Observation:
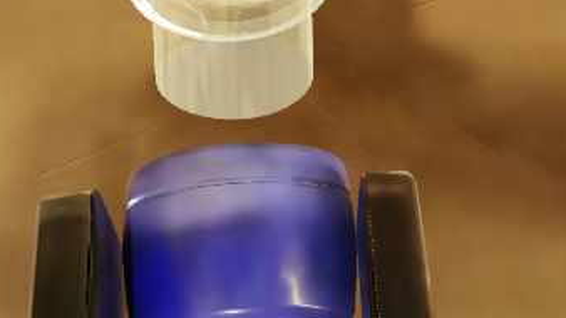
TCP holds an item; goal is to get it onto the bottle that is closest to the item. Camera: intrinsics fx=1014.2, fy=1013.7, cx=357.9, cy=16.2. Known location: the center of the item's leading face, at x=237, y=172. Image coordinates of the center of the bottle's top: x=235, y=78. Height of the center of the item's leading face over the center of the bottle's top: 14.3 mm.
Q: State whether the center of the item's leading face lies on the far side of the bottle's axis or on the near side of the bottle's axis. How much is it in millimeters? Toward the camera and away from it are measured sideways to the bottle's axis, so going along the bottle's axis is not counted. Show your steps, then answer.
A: Leading end at x=237, y=172, bottle at x=235, y=78
Gap along the axis ≈ 14.3 mm
Pushed straight on, it lands at x=233, y=85
Its miss has a component of 7.0 px to the far side
Scale that way ≈ 3.78 px/mm
Offset = 7.0 / 3.78 = 1.9 mm
Final answer: 1.9 mm to the far side
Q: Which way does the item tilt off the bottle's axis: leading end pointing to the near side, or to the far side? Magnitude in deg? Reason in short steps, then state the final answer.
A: Leading end at x=237, y=172
10 mm back along its center line: x=240, y=245
If it were straight, that would be at x=240, y=239
The difference has a component of 7.5 px to the far side
At about 3.19 px/mm, that's 7.5 / 3.19 = 2.4 mm
Its back end leans asin(2.4 / 10) = 14° that way, so its leading end points to the near side
Final answer: 14 degrees to the near side
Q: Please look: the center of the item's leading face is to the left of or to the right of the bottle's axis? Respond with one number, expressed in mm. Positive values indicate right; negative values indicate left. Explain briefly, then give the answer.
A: Leading end at x=237, y=172, bottle at x=235, y=78
Gap along the axis ≈ 14.3 mm
Pushed straight on, it lands at x=233, y=85
Its miss has a component of 2.3 px left
Scale that way ≈ 6.92 px/mm
Offset = 2.3 / 6.92 = 0.3 mm
Final answer: -0.3
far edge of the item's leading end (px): x=239, y=197
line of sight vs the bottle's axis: 56 degrees
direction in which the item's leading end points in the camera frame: [-0.09, -0.92, 0.39]
